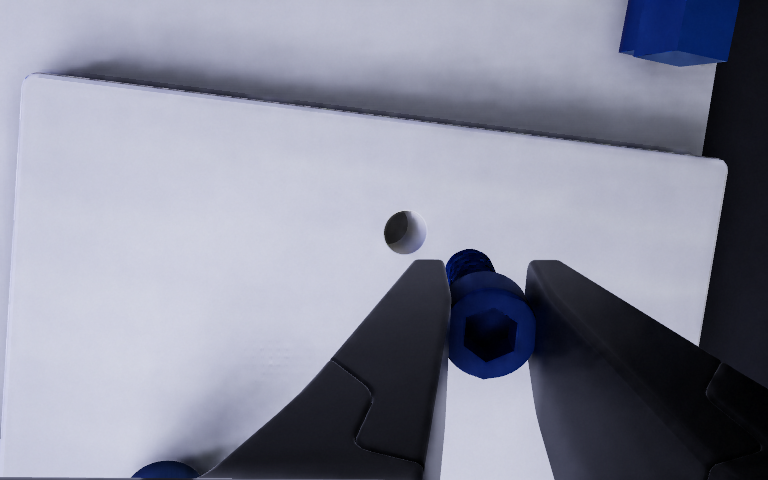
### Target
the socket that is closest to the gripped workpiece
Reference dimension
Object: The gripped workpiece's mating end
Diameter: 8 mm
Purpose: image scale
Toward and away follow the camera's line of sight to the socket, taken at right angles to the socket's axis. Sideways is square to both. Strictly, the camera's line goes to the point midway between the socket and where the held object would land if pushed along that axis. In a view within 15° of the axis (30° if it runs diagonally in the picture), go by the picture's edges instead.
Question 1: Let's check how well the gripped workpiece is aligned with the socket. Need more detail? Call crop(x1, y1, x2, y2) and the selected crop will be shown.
crop(290, 130, 620, 460)
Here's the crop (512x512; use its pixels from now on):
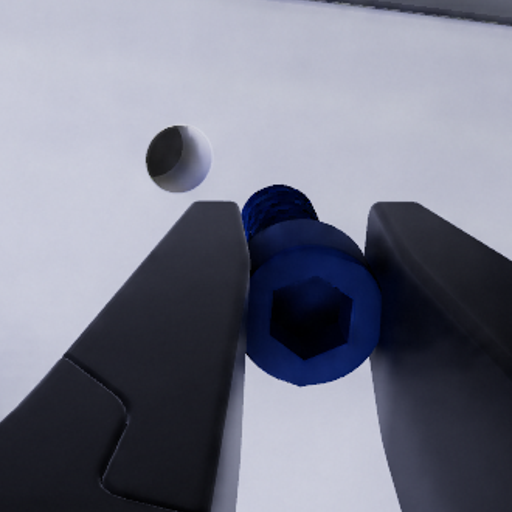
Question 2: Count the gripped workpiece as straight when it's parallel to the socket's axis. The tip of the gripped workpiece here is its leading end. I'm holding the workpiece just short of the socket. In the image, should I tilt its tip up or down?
Down
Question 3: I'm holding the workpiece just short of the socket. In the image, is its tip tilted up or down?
Up
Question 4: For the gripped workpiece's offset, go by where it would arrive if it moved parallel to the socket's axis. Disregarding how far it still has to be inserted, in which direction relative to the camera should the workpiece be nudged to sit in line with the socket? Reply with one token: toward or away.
toward
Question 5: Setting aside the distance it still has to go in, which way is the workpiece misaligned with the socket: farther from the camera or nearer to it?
Farther
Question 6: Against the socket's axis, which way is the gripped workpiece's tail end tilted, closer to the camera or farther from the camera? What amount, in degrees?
closer, 10°
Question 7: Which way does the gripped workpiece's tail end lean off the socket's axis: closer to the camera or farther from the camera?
closer
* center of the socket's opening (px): (179, 159)
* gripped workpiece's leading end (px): (276, 219)
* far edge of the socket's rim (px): (207, 173)
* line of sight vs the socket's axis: 18°
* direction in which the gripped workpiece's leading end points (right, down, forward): [0.01, -0.25, 0.97]
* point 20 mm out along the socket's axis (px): (225, 181)
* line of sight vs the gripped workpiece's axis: 18°
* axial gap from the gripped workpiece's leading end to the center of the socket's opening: 35.4 mm
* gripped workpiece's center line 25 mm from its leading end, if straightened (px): (378, 272)
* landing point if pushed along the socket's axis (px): (184, 171)
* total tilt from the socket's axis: 16°
